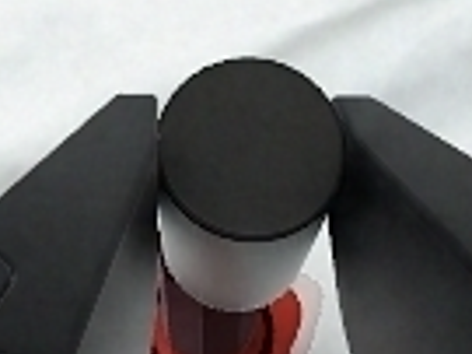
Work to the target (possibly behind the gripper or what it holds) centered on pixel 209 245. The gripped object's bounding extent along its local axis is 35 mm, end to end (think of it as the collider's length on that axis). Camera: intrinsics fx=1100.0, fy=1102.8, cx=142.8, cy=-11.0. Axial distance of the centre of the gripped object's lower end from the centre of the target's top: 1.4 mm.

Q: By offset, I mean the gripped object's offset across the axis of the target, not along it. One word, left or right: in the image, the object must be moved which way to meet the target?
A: left
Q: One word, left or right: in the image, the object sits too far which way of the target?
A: right
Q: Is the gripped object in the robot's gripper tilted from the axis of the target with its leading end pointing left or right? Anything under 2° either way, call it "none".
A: none
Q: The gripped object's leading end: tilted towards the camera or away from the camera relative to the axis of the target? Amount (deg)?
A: 8.4° away
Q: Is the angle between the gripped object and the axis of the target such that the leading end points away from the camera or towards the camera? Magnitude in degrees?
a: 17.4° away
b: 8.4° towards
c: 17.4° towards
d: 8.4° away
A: d
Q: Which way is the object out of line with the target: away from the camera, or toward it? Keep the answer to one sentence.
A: It is out of line away from the camera.
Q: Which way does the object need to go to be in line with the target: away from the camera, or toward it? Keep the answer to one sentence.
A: It needs to go toward the camera.
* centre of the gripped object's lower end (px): (234, 236)
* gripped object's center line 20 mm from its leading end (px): (242, 189)
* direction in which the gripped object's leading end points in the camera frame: [0.03, 0.43, 0.90]
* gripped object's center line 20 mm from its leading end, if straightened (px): (238, 161)
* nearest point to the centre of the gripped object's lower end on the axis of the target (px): (209, 240)
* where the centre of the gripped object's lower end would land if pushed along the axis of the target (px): (233, 241)
